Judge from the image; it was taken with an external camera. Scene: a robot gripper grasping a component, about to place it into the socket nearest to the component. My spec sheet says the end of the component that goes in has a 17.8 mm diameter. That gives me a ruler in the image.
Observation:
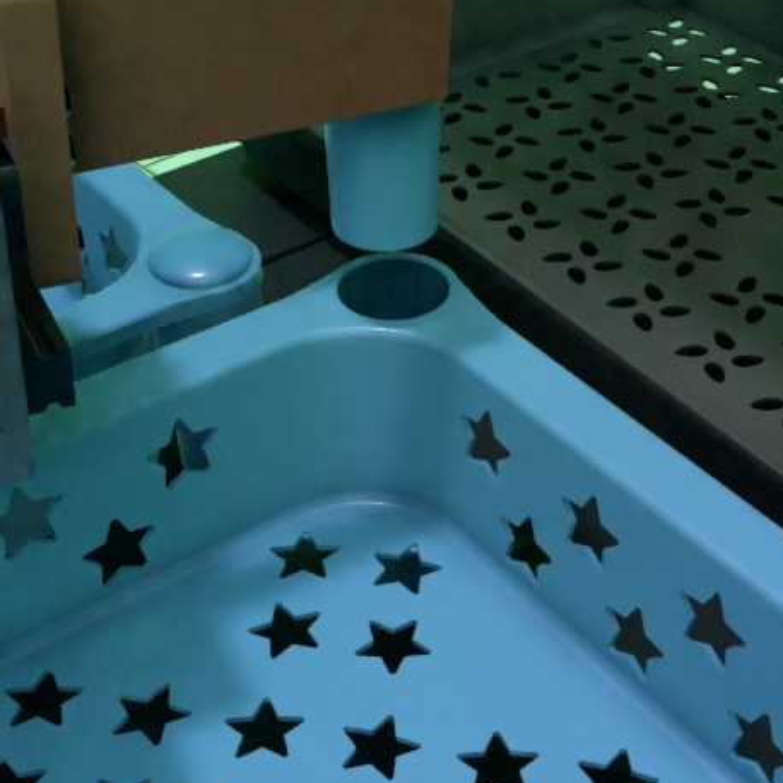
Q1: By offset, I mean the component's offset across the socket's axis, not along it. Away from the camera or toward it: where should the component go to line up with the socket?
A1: Away from it
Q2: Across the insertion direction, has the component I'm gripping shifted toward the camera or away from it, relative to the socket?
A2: It has shifted toward the camera.
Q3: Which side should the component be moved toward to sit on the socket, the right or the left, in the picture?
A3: right
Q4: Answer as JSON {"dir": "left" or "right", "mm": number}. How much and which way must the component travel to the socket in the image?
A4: {"dir": "right", "mm": 1.1}
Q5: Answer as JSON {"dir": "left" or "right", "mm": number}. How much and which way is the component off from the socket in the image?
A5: {"dir": "left", "mm": 1.1}
